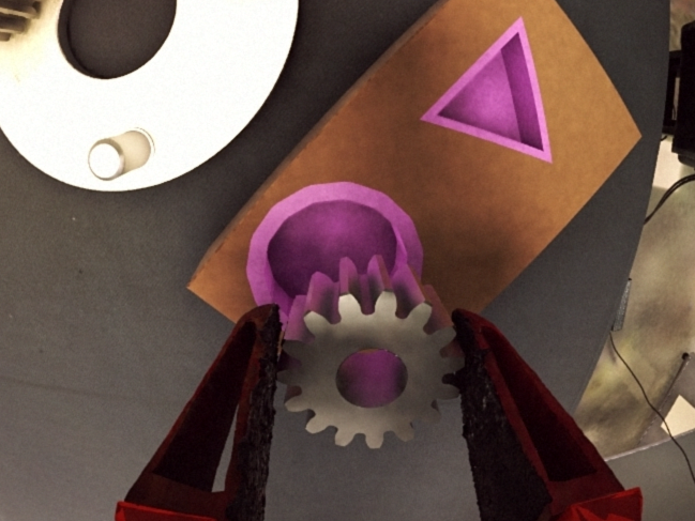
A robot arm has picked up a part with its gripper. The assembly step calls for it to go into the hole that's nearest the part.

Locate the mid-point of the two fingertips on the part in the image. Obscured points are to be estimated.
[366, 330]
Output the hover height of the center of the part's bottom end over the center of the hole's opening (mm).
24.4
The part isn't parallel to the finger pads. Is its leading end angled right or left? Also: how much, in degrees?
1 degree right
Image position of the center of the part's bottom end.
[366, 328]
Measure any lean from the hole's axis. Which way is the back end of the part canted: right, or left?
It's canted left.
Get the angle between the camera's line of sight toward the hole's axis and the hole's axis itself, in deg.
24
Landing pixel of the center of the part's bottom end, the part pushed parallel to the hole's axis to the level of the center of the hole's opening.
[355, 289]
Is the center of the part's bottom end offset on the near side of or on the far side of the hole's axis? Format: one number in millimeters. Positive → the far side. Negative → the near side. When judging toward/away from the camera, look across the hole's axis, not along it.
8.1
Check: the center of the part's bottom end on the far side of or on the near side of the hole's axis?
Far side
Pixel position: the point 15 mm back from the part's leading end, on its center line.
[369, 356]
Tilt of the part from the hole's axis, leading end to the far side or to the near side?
Far side
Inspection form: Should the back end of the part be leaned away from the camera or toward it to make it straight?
The back end should be leaned 7° away from the camera.
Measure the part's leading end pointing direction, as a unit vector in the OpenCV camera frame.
[0.05, -0.29, 0.96]
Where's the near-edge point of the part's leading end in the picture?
[349, 255]
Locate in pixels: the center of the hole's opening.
[336, 270]
